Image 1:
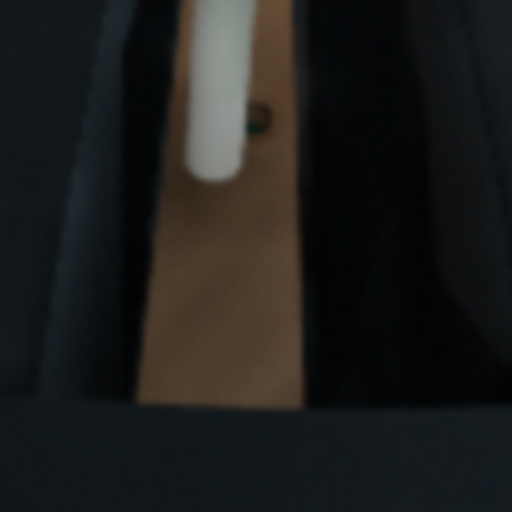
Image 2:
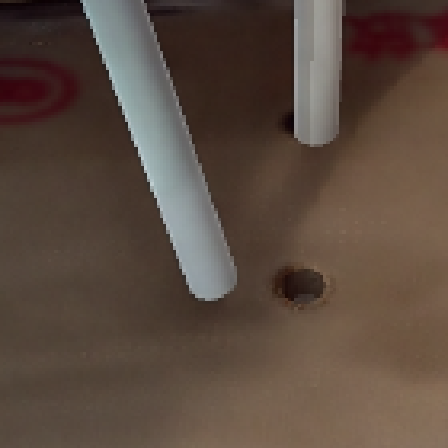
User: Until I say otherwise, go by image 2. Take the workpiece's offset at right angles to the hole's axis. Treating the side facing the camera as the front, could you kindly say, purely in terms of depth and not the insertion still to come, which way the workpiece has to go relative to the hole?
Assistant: Toward the back
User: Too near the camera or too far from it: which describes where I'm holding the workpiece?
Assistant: Too near the camera.
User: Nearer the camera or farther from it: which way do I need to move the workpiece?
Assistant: Farther from it.
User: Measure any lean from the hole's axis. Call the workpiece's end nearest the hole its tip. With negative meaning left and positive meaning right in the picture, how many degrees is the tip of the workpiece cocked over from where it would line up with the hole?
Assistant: 7°
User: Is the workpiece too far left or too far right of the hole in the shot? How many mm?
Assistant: Left, 8.5 mm
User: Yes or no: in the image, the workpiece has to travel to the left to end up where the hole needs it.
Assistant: No
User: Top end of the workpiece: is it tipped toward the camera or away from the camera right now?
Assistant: away
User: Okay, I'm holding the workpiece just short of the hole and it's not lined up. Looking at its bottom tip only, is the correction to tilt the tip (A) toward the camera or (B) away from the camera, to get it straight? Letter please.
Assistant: B
